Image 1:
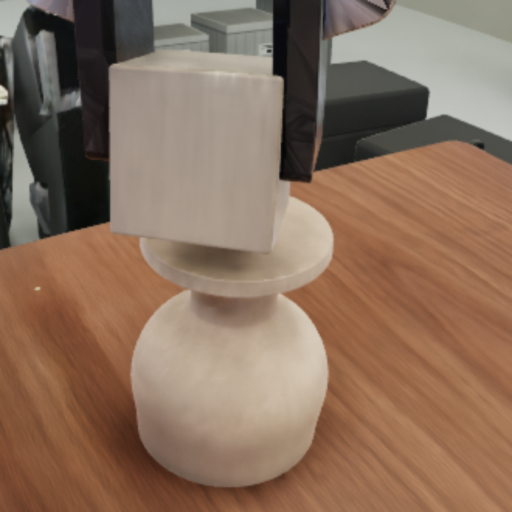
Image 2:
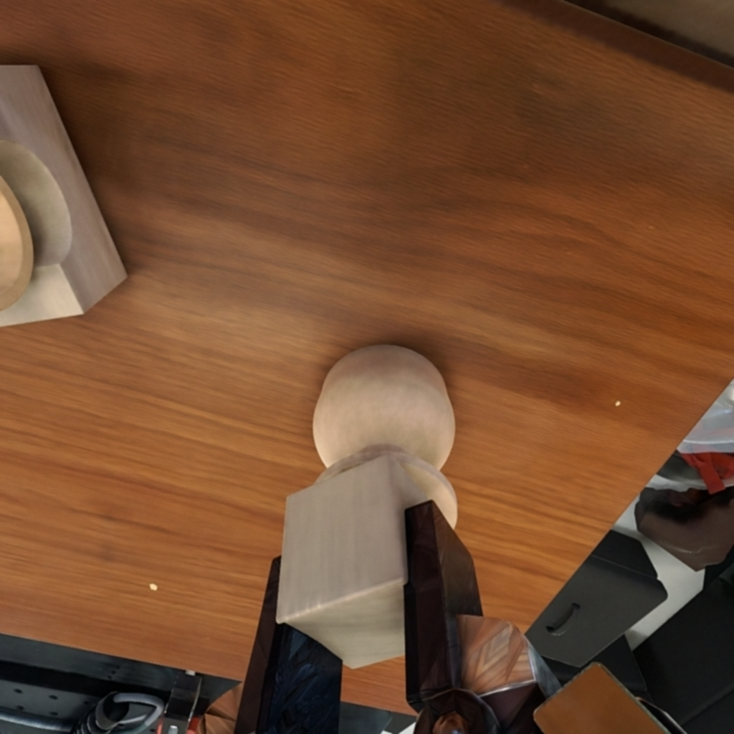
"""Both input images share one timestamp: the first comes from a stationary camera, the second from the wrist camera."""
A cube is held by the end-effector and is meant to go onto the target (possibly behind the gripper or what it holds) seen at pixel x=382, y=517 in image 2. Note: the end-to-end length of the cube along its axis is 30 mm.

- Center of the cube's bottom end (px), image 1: [206, 218]
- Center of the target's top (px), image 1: [237, 227]
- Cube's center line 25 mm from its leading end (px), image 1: [212, 86]
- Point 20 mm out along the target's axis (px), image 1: [240, 138]
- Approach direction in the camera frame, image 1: [0.06, 0.84, 0.54]
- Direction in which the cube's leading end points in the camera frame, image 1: [-0.01, 0.91, 0.41]
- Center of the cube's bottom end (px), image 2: [367, 505]
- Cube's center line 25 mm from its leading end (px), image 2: [371, 608]
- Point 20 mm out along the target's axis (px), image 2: [381, 582]
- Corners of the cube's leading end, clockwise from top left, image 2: [284, 494], [389, 450], [444, 515], [348, 549]
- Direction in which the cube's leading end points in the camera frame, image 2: [-0.04, -0.63, 0.78]
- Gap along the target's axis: 8.9 mm
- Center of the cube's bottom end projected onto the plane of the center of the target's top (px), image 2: [368, 479]
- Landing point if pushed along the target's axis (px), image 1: [205, 258]
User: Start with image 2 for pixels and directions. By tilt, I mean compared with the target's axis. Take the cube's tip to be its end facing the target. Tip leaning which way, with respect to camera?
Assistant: Toward the camera.
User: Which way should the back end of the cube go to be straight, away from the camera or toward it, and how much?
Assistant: Toward the camera, 8 degrees.
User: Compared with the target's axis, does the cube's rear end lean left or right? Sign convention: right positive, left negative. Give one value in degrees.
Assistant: +4
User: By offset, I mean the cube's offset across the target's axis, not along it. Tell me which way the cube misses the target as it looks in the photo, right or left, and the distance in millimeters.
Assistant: Left, 4.0 millimeters
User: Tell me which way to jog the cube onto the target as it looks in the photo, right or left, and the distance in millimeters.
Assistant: Right, 4.0 millimeters
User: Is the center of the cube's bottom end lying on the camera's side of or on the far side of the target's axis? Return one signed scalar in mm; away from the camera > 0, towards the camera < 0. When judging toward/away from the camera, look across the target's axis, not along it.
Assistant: -13.7
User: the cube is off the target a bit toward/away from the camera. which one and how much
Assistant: toward, 13.7 mm
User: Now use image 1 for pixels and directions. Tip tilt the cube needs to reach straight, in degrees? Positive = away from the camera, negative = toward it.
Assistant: +9°
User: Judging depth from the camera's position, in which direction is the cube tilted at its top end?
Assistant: Away from the camera's position
